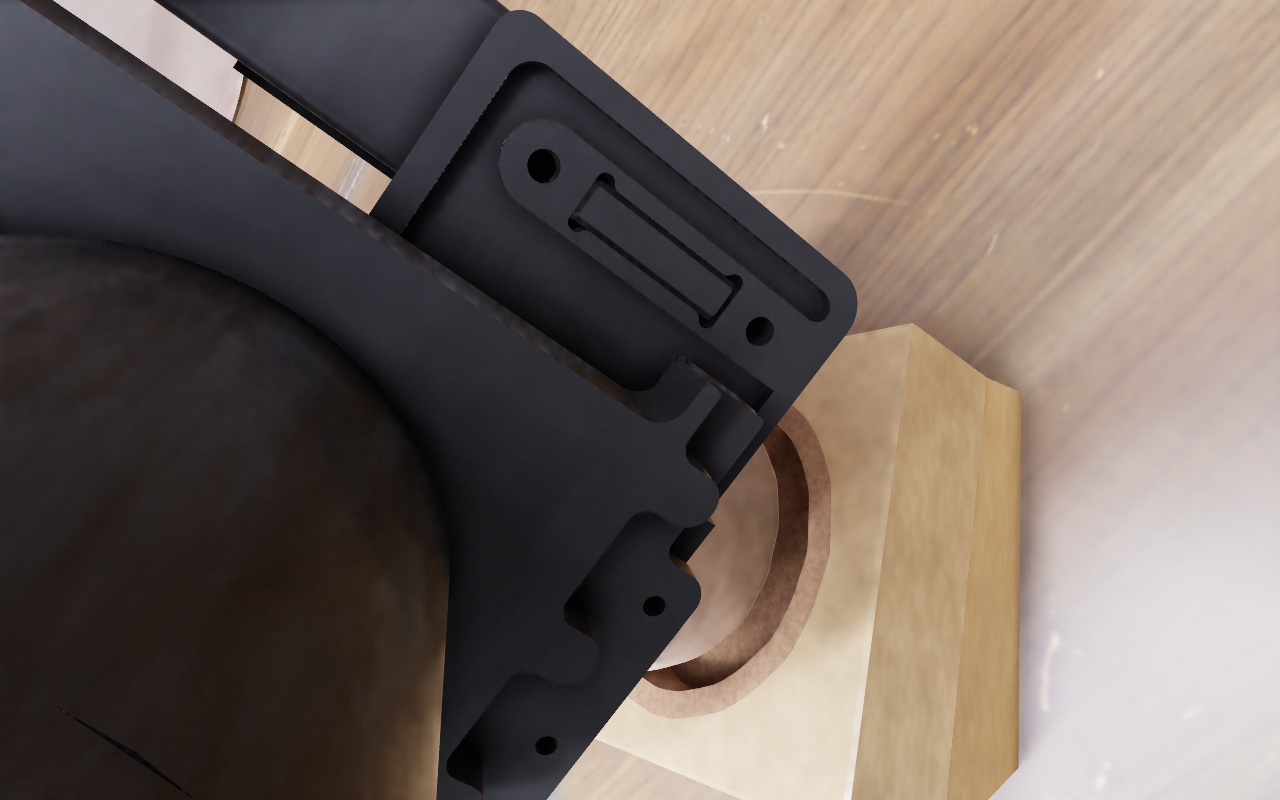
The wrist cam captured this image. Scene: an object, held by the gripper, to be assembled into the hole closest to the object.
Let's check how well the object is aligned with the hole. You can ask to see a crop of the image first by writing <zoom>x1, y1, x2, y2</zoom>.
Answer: <zoom>440, 160, 1020, 740</zoom>
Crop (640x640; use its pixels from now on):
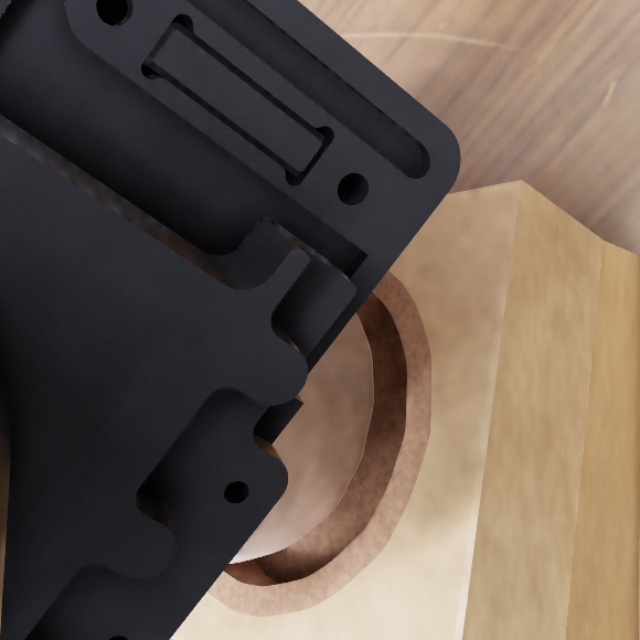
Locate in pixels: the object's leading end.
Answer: [232, 399]
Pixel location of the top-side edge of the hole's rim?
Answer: [331, 269]
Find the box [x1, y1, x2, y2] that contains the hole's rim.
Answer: [180, 271, 407, 584]
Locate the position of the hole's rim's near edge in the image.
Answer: [398, 461]
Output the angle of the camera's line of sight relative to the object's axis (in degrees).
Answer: 34.1°
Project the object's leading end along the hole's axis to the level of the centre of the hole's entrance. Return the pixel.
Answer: [270, 412]
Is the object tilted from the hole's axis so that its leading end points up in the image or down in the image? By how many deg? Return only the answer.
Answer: up, 1.4°
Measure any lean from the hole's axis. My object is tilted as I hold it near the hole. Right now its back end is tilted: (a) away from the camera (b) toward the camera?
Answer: b
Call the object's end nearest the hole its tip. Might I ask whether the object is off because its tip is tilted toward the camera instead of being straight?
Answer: No
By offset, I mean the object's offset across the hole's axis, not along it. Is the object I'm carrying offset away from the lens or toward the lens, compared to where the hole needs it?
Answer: It's offset away from the lens.
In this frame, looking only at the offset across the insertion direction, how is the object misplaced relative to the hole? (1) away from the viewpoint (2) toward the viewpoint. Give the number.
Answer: 1
